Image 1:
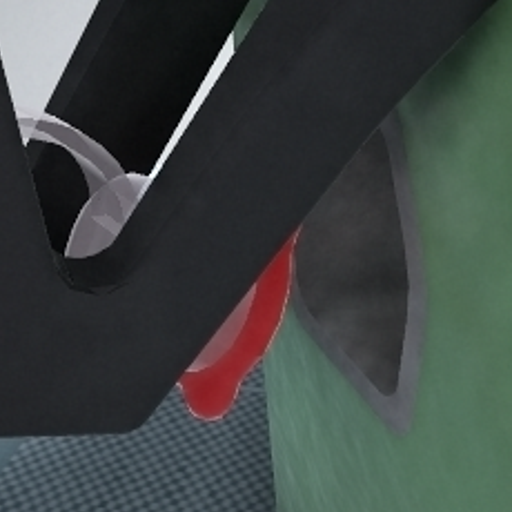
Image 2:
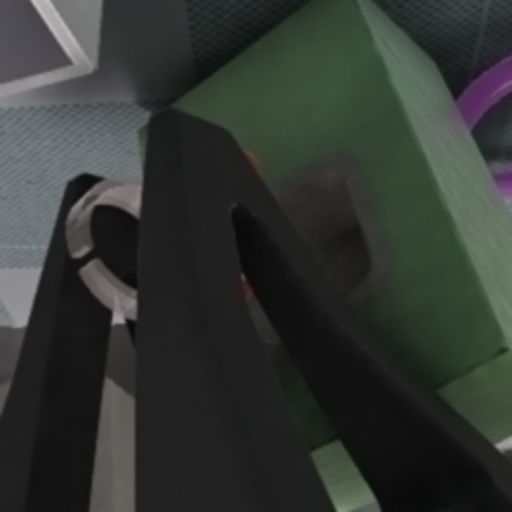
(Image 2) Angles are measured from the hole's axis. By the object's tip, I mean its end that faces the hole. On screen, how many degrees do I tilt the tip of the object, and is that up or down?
26°, down
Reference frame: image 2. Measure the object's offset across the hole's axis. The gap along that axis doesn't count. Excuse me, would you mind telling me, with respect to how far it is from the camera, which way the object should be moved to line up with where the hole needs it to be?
Nearer the camera
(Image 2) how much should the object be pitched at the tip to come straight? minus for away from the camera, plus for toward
+16°
